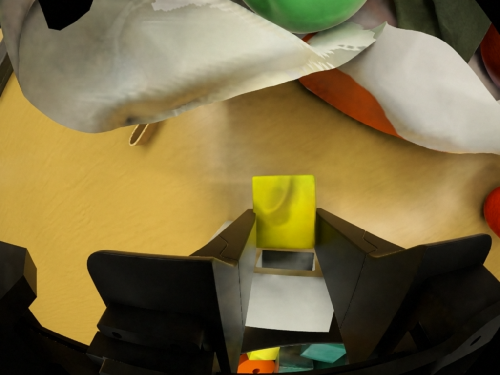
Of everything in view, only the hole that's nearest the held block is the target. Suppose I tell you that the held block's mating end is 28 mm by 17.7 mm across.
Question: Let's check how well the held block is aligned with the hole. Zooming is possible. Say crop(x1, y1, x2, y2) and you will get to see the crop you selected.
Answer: crop(200, 150, 360, 310)
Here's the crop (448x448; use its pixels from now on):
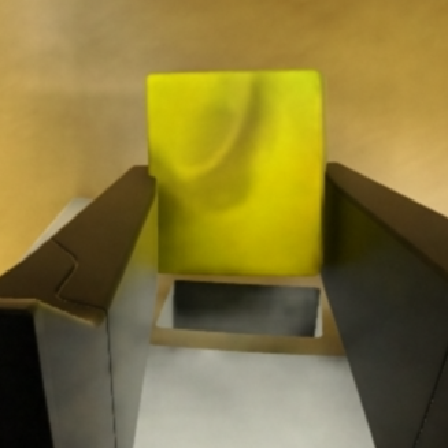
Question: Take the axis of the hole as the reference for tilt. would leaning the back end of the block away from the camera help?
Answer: no
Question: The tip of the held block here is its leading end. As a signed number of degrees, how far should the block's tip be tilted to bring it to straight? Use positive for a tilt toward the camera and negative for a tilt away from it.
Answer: -11.3°
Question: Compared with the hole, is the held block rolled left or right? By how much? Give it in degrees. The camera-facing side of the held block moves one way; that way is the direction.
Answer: Left, 6.2 deg
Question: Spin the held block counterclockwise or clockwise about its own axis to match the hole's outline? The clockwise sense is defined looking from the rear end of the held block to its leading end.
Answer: Counterclockwise
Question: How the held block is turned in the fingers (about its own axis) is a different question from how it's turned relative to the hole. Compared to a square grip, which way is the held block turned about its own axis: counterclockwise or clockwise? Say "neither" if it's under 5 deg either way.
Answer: Clockwise
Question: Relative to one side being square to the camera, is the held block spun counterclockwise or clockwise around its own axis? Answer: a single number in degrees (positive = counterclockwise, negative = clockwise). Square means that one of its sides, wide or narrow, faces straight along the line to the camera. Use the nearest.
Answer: -8.7
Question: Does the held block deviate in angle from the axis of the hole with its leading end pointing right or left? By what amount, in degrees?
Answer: Right, 3.0 deg
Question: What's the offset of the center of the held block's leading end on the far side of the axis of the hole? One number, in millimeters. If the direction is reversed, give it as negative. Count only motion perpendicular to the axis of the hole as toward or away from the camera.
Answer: -4.0
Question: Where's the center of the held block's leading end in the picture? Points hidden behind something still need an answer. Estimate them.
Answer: x=241, y=266
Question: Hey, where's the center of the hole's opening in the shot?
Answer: x=242, y=307
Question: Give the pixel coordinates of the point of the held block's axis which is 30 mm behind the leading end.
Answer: x=240, y=87
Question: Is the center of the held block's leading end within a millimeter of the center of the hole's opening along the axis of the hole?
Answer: No
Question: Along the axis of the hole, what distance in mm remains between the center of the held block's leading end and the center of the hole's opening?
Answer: 10.2 mm
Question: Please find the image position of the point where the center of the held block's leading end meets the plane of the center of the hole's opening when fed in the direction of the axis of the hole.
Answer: x=238, y=317
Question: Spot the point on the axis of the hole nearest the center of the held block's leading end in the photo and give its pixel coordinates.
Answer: x=246, y=256
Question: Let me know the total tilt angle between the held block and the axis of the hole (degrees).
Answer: 11.6 deg
